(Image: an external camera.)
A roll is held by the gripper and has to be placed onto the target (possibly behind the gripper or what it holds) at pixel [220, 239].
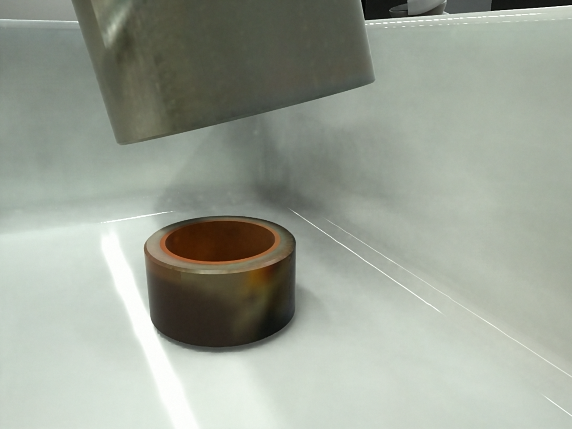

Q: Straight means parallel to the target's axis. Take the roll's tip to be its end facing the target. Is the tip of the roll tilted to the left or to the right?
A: The tip is tilted to the right.
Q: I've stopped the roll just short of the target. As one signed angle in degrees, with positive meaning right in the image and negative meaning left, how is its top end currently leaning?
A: -13°
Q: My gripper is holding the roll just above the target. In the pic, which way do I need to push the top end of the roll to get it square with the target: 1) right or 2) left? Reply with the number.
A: 1
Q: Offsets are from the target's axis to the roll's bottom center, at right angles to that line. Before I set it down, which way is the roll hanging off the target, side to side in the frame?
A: Right
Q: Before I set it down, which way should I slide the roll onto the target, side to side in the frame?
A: Left
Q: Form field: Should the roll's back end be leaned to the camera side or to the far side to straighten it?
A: The back end should be leaned 6° to the camera side.
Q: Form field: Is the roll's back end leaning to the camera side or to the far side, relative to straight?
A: The back end leans 6° to the far side.
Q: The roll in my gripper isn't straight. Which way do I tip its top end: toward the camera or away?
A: Toward the camera.
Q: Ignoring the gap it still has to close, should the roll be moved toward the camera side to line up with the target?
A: Yes
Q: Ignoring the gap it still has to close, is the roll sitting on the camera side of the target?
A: No
